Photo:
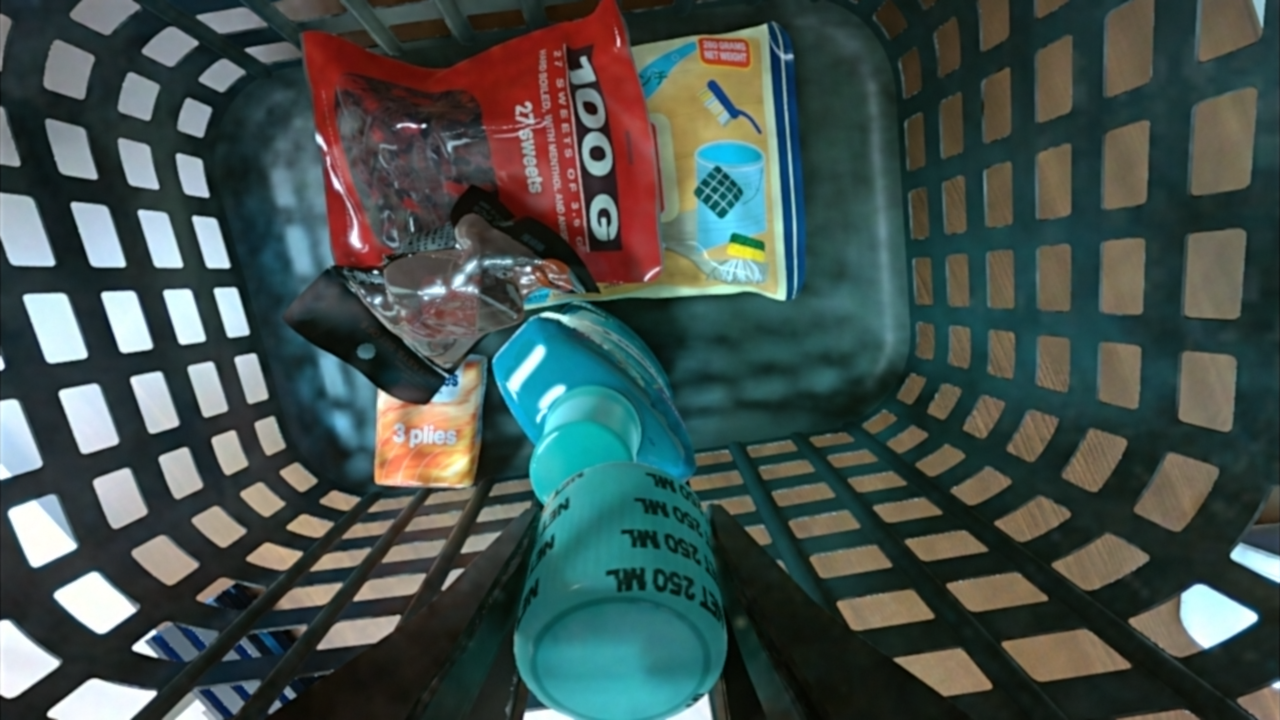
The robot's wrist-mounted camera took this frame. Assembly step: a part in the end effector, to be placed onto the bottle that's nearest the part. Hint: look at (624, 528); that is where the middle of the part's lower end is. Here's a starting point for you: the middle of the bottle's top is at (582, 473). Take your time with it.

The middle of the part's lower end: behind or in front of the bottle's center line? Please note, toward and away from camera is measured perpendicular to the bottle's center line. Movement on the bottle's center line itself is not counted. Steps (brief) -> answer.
Leading end at (624, 528), bottle at (582, 473)
Gap along the axis ≈ 13.1 mm
Pushed straight on, it lands at (625, 498)
Its miss has a component of 18.7 px away from the viewer
Scale that way ≈ 4.1 px/mm
Offset = 18.7 / 4.1 = 4.6 mm
Final answer: behind

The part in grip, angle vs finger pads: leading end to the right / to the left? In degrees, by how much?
right, 1°

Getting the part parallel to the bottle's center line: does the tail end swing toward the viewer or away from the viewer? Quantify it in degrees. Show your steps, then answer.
Leading end at (624, 528)
20 mm back along its center line: (621, 614)
If it were straight, that would be at (622, 595)
The difference has a component of 20.9 px away from the viewer
At about 5.62 px/mm, that's 20.9 / 5.62 = 3.7 mm
Its tail end leans asin(3.7 / 20) = 11° that way, so its leading end points toward the viewer
Final answer: toward, 11°

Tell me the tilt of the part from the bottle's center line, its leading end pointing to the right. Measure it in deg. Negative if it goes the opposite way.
-1

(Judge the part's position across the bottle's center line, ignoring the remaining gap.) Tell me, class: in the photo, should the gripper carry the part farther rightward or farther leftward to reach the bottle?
It should carry it farther leftward.

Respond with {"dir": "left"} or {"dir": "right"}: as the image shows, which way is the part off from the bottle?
{"dir": "right"}

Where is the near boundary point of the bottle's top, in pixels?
(588, 423)

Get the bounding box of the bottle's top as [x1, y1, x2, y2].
[529, 423, 634, 522]

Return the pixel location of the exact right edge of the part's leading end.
(704, 536)

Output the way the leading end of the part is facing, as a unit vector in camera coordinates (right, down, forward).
[-0.01, -0.35, 0.94]

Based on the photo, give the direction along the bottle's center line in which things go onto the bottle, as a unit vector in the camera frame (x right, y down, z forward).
[-0.02, -0.17, 0.99]

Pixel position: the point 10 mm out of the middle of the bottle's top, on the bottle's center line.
(577, 493)
